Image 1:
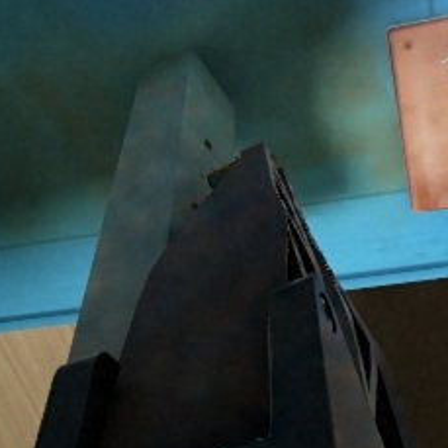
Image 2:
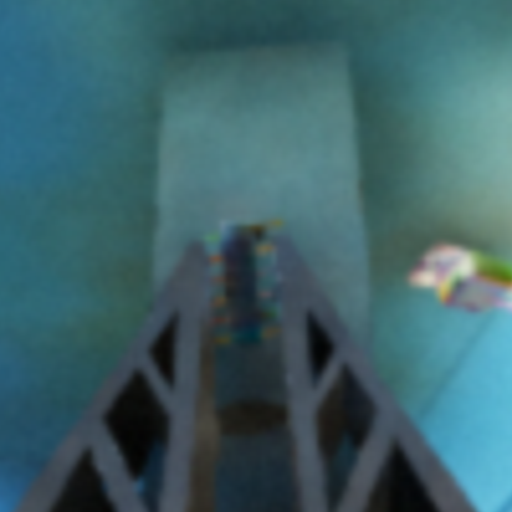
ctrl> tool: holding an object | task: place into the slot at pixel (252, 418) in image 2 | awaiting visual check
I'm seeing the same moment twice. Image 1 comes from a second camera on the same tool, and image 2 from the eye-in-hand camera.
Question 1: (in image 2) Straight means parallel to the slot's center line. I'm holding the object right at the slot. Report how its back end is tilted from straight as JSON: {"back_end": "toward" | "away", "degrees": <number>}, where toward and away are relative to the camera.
{"back_end": "away", "degrees": 7}
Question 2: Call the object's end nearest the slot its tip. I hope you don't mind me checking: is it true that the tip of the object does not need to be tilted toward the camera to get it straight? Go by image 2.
Yes
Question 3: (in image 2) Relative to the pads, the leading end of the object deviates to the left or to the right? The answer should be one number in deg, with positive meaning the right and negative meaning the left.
-2
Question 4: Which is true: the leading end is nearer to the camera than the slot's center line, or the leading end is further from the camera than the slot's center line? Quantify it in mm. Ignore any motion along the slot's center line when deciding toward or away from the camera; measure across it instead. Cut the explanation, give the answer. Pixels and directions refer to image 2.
9.0 mm further
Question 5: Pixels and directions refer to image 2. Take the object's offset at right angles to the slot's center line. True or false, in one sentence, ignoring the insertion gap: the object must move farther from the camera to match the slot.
False, it must not move farther from the camera.
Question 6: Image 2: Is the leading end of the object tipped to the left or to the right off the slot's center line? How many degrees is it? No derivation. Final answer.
5° left
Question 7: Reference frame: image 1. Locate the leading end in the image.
(208,187)
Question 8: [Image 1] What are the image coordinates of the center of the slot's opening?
(203,218)
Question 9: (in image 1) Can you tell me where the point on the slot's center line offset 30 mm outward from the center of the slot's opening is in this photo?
(327,163)
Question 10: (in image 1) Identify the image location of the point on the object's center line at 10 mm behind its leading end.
(246,168)
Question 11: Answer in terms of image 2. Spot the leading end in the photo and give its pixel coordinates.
(252,341)
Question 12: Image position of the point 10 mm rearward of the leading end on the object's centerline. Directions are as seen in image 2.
(247,276)
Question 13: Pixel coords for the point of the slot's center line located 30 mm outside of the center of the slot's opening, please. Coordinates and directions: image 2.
(213,239)
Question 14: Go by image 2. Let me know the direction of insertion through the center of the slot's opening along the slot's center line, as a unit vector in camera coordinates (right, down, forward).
[0.18, 0.54, 0.82]
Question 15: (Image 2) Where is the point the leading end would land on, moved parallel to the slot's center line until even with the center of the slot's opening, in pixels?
(252,345)
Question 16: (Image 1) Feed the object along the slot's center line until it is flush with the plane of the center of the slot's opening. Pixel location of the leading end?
(205,188)
